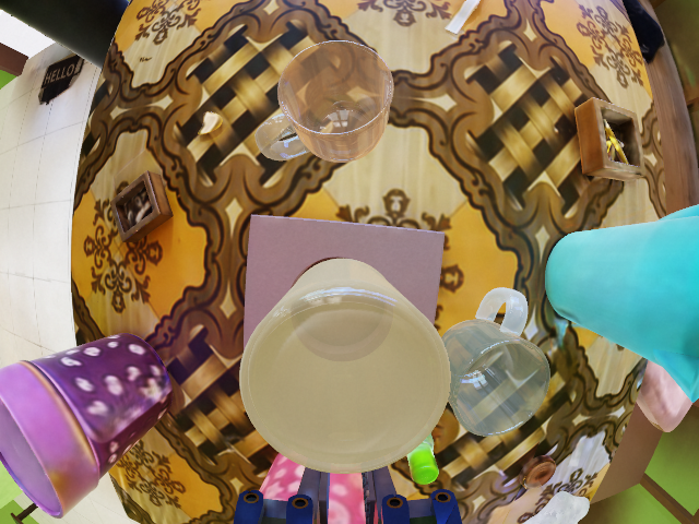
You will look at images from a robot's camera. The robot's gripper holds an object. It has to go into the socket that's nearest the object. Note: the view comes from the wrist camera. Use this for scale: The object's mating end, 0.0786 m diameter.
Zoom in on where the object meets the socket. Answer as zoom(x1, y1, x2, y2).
zoom(230, 210, 460, 440)
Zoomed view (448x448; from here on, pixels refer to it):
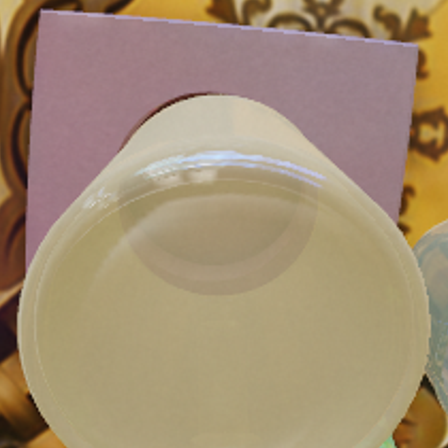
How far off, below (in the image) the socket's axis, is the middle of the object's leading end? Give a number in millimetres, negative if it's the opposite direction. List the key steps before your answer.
Leading end at (218, 201), socket at (207, 189)
Gap along the axis ≈ 28.8 mm
Pushed straight in, it lands at (223, 186)
Its miss has a component of 3.3 px toward the top of the picture
Scale that way ≈ 2.35 px/mm
Offset = 3.3 / 2.35 = 1.4 mm
Answer: -1.4
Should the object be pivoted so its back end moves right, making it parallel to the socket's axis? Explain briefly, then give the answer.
Leading end at (218, 201)
50 mm back along its center line: (219, 237)
If it were straight, that would be at (206, 239)
The difference has a component of 13.6 px right
At about 3.49 px/mm, that's 13.6 / 3.49 = 3.9 mm
Its back end leans asin(3.9 / 50) = 4° that way, so its leading end points left
Answer: no
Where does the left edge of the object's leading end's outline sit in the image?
(111, 201)
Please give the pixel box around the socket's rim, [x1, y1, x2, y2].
[112, 92, 305, 281]
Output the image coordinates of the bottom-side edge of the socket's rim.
(208, 281)
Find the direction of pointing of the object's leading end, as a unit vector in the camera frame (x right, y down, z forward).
[-0.03, -0.05, 1.00]
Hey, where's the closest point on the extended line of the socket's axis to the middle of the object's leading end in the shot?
(200, 205)
